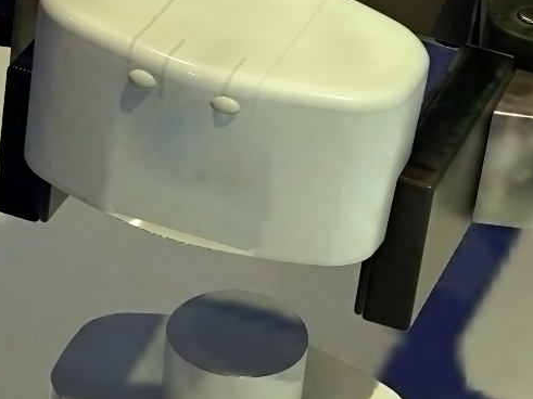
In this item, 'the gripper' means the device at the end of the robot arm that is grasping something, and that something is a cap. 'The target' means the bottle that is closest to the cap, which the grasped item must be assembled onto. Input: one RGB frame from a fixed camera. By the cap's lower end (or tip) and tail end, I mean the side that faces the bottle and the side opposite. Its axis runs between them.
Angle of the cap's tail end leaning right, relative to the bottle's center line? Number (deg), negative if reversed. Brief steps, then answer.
Lower end at (211, 181)
20 mm back along its center line: (232, 40)
If it were straight, that would be at (224, 46)
The difference has a component of 7.6 px right
At about 8.41 px/mm, that's 7.6 / 8.41 = 0.9 mm
Its tail end leans asin(0.9 / 20) = 3° that way, so its lower end points left
Final answer: 3
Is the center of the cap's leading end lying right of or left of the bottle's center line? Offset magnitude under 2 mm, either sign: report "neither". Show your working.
Lower end at (211, 181), bottle at (237, 332)
Gap along the axis ≈ 21.1 mm
Pushed straight on, it lands at (198, 316)
Its miss has a component of 40.4 px left
Scale that way ≈ 7.91 px/mm
Offset = 40.4 / 7.91 = 5.1 mm
Final answer: left
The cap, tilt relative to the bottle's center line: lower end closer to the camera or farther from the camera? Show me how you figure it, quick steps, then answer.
Lower end at (211, 181)
20 mm back along its center line: (232, 40)
If it were straight, that would be at (224, 46)
The difference has a component of 7.3 px farther from the camera
At about 4.65 px/mm, that's 7.3 / 4.65 = 1.6 mm
Its tail end leans asin(1.6 / 20) = 5° that way, so its lower end points closer to the camera
Final answer: closer
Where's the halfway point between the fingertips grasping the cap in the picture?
(202, 207)
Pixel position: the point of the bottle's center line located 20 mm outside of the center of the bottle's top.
(250, 205)
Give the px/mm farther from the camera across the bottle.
4.9
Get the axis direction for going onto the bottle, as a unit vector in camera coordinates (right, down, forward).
[-0.09, 0.78, 0.62]
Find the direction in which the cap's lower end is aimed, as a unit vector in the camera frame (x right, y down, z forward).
[-0.14, 0.82, 0.55]
